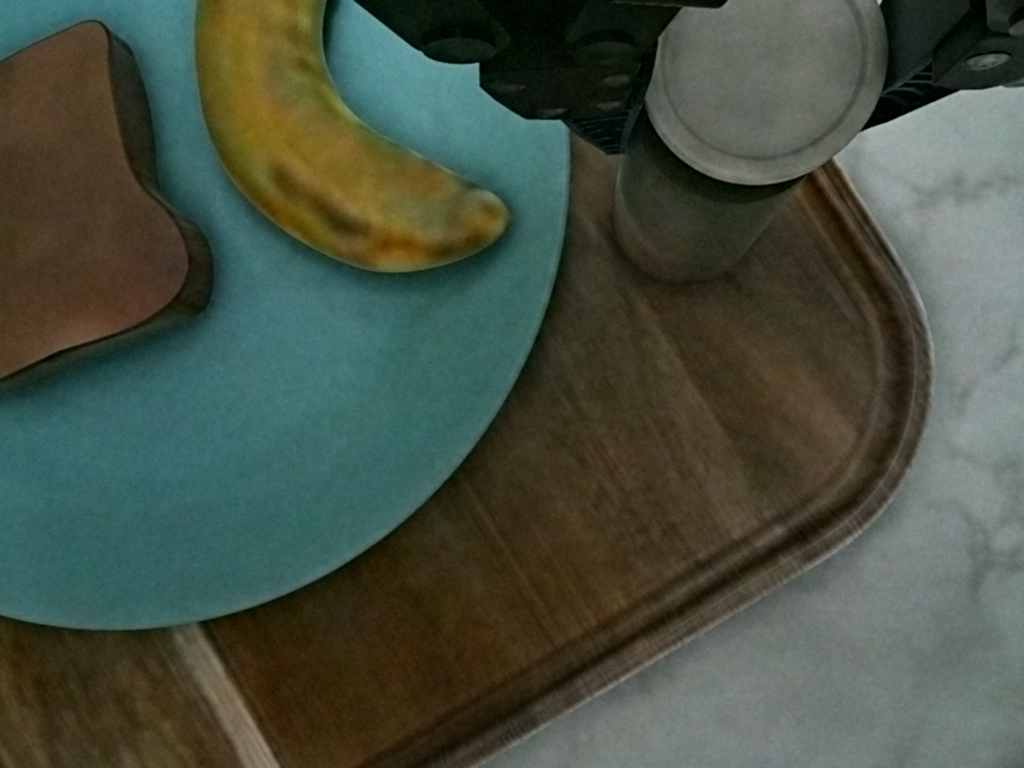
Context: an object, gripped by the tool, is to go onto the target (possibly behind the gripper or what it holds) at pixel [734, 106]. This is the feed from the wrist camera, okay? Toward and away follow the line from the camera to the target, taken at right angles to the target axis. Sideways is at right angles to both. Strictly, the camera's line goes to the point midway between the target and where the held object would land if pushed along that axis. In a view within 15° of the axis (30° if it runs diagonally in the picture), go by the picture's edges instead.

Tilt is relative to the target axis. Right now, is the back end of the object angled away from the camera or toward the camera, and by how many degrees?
Toward the camera, 3 degrees
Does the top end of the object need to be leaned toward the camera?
No
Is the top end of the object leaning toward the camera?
Yes
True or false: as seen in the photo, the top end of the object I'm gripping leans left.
False
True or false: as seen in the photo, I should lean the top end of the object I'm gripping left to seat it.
True
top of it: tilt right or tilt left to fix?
left
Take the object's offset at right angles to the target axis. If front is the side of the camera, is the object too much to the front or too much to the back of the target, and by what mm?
Too much to the back, 3 mm.
